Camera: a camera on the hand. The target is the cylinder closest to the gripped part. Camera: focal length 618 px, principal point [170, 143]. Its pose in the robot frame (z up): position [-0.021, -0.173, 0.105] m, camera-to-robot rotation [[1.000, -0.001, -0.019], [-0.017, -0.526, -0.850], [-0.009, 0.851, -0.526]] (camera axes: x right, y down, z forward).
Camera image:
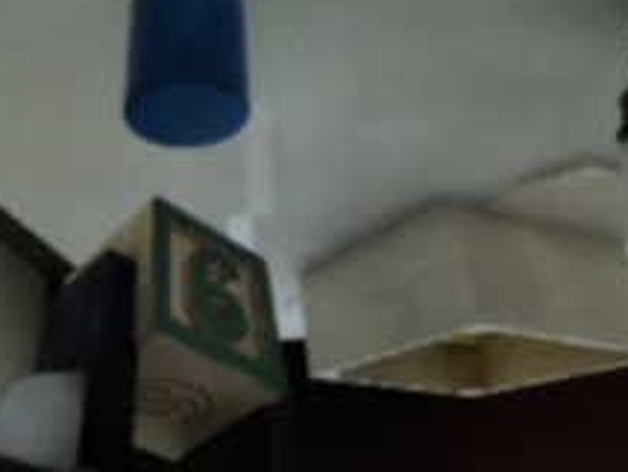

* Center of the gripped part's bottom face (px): [164, 267]
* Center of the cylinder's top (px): [186, 118]
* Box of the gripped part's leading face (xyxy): [65, 192, 266, 329]
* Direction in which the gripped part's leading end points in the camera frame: [-0.01, -0.61, 0.79]
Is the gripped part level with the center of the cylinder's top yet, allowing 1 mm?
No
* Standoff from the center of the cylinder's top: 34.0 mm
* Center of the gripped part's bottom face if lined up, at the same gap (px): [187, 258]
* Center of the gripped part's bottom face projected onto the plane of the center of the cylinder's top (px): [166, 131]
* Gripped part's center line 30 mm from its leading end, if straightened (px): [162, 424]
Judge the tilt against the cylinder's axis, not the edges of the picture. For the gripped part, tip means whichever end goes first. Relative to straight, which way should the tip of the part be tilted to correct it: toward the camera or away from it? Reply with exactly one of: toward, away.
toward
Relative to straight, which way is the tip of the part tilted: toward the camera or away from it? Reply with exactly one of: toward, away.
away
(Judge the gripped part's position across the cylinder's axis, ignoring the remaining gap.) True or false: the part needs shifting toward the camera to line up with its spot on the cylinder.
True
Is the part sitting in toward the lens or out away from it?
out
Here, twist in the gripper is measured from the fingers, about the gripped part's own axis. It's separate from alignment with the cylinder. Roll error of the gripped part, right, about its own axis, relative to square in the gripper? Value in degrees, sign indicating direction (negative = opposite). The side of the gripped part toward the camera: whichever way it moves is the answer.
1
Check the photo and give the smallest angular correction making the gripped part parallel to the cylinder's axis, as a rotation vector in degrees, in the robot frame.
[21, -1, 0]
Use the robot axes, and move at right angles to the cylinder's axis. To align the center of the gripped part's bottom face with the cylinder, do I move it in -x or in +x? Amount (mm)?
+x, 4.7 mm
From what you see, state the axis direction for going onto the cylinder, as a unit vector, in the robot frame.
[0.00, 0.00, -1.00]
